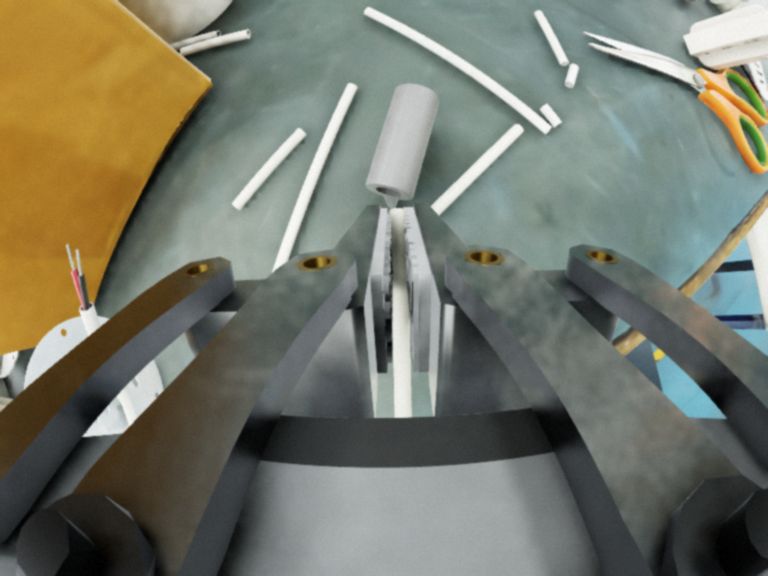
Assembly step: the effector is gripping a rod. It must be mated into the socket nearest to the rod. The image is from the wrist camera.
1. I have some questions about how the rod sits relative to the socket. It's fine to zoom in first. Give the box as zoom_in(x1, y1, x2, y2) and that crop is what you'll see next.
zoom_in(310, 160, 460, 310)
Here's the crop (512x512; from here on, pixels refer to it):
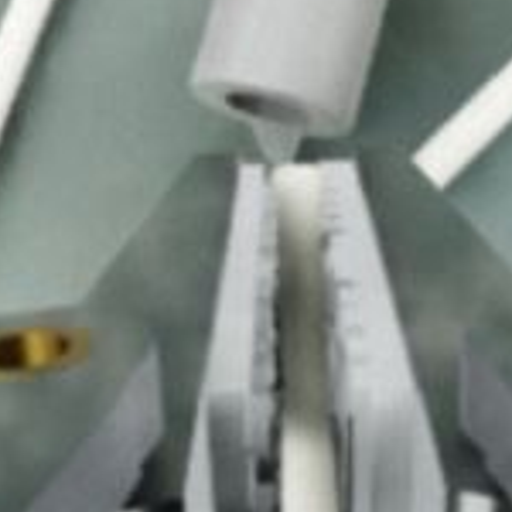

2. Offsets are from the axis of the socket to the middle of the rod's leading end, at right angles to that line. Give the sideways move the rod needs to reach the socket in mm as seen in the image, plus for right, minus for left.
-4 mm

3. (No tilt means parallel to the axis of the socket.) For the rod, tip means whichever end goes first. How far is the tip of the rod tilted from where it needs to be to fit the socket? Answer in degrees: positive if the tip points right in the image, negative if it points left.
-16°

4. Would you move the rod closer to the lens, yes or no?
No

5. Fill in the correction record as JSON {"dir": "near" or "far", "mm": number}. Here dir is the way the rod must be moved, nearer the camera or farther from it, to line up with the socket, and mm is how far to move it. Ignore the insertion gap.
{"dir": "far", "mm": 7}

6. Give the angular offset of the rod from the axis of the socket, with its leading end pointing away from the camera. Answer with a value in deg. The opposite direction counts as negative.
10

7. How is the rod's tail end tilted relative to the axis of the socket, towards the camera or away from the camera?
Towards

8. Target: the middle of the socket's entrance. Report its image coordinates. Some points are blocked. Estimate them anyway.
(269, 109)

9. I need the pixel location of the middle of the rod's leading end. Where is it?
(297, 173)

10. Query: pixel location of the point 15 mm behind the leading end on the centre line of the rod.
(303, 324)

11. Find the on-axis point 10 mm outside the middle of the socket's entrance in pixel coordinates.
(243, 201)

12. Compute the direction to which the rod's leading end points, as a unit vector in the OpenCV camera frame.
[-0.03, -0.99, 0.11]

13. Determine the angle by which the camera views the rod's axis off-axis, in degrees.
70

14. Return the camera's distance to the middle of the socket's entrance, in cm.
11.9 cm

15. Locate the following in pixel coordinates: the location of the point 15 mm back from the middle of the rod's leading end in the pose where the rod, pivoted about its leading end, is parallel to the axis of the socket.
(256, 321)

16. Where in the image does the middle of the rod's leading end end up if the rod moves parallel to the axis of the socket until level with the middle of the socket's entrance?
(316, 107)
